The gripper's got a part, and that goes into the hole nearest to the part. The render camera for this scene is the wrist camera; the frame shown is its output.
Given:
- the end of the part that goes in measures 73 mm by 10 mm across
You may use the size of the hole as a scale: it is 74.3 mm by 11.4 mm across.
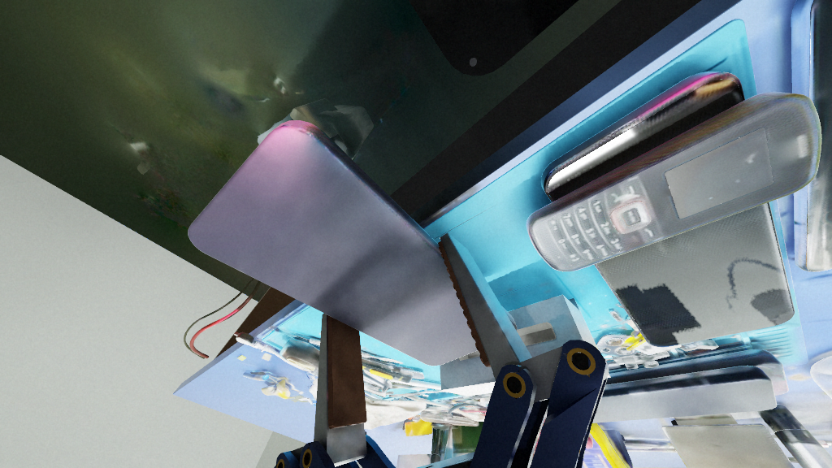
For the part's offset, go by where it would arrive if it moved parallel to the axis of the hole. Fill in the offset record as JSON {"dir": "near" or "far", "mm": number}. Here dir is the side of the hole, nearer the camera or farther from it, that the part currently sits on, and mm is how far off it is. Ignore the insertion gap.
{"dir": "far", "mm": 13}
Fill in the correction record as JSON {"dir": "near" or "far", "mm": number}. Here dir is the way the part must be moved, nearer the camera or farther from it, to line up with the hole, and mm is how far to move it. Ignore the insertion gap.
{"dir": "near", "mm": 13}
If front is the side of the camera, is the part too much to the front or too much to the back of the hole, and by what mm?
Too much to the back, 13 mm.
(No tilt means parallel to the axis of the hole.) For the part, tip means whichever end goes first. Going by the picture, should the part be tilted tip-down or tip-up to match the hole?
tip-up
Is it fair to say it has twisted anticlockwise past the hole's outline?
Yes
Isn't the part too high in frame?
No
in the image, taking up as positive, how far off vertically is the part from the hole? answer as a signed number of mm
-9 mm
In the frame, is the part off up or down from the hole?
down
